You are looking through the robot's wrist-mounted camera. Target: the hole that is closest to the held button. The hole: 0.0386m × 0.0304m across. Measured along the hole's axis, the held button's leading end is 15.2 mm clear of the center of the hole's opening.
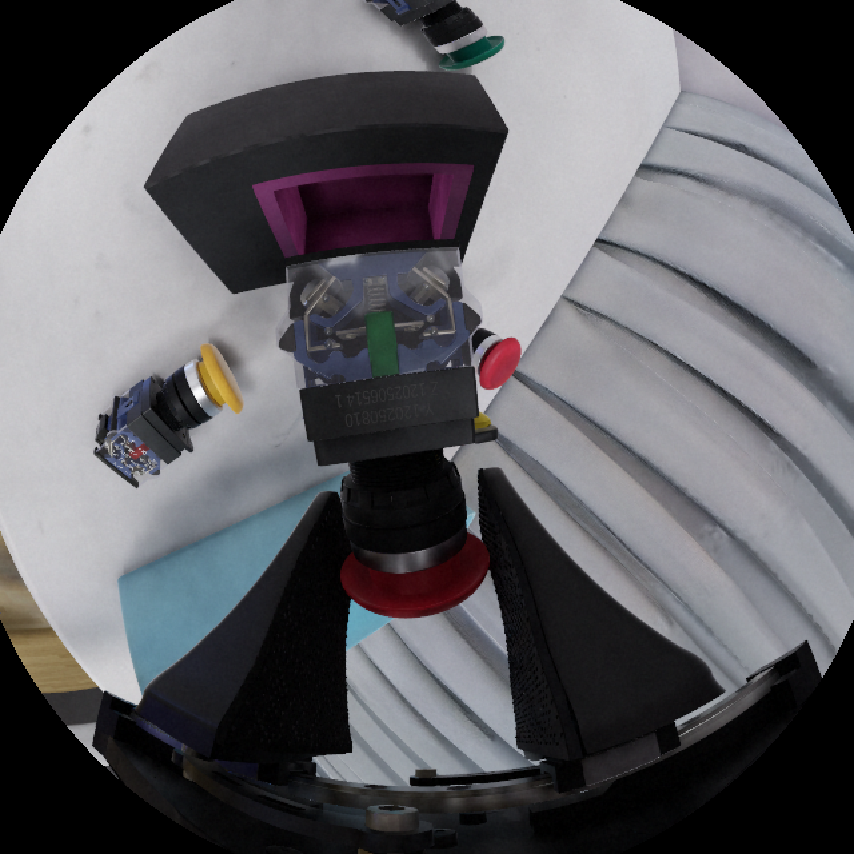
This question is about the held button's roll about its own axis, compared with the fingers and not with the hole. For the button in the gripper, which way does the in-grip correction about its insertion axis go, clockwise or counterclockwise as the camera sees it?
counterclockwise

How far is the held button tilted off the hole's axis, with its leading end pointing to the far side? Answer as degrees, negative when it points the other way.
-17

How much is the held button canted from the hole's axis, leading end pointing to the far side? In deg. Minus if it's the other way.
-17

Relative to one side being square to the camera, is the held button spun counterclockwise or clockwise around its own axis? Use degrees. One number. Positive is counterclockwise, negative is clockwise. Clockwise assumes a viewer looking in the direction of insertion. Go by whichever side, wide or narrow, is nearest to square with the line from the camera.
-1

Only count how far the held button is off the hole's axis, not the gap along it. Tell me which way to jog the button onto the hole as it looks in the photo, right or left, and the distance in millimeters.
Left, 0.8 millimeters

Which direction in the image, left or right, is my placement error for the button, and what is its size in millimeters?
Right, 0.8 mm

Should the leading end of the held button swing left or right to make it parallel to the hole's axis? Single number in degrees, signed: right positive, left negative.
+2

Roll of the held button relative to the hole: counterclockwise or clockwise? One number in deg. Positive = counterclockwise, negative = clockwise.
-1

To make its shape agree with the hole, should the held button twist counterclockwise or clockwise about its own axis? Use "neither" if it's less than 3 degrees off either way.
neither
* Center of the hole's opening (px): (366, 222)
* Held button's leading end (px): (372, 268)
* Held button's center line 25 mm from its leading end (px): (384, 378)
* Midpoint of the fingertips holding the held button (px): (409, 513)
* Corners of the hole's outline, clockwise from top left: (272, 191), (454, 174), (436, 253), (303, 265)
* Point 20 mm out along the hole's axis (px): (369, 287)
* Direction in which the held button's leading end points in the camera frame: [-0.12, -0.98, -0.19]
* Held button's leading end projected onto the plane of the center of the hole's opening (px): (369, 219)
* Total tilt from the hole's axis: 17 degrees
